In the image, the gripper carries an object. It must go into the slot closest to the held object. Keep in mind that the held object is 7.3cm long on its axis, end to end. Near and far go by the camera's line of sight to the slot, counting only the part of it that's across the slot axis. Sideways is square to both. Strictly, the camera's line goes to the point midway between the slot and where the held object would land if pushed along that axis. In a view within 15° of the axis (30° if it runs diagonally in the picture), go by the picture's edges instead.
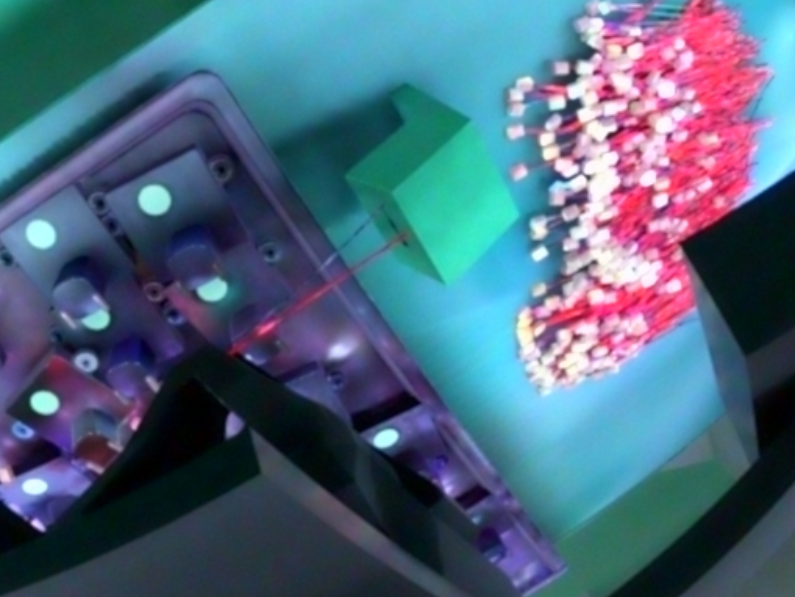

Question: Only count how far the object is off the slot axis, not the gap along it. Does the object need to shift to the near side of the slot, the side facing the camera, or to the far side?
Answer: far

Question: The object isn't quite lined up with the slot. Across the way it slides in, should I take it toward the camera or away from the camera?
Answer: away

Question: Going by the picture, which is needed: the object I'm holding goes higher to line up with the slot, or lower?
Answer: lower

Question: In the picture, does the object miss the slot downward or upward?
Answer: It misses upward in the picture.

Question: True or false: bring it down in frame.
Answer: True

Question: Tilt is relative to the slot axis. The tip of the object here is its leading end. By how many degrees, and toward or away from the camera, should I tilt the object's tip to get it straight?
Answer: 8.7 degrees, away from the camera.

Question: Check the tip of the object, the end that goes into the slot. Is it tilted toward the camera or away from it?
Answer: Toward the camera

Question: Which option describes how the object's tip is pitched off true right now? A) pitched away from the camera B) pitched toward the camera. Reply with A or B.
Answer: B
